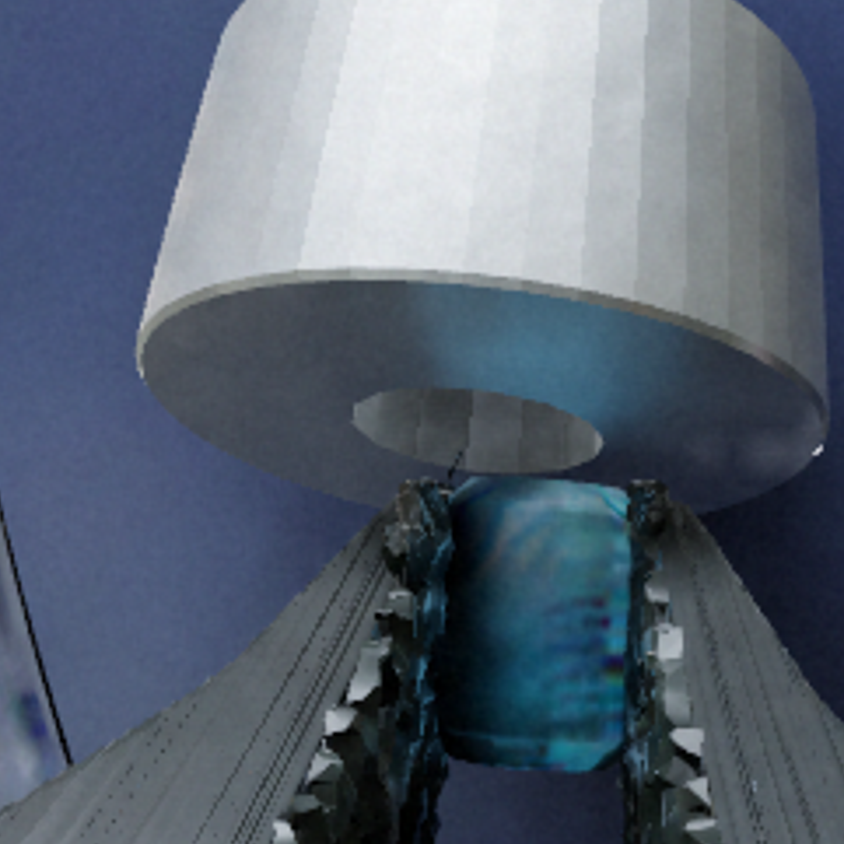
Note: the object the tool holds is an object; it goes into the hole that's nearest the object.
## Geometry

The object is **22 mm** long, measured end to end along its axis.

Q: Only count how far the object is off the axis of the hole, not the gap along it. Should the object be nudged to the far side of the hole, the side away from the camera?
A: Yes

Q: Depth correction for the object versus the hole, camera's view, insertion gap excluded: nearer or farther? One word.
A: farther

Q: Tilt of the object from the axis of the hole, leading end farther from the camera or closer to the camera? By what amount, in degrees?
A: closer, 11.5 degrees
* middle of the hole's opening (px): (477, 434)
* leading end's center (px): (547, 487)
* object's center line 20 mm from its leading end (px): (530, 736)
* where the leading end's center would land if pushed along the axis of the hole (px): (552, 427)
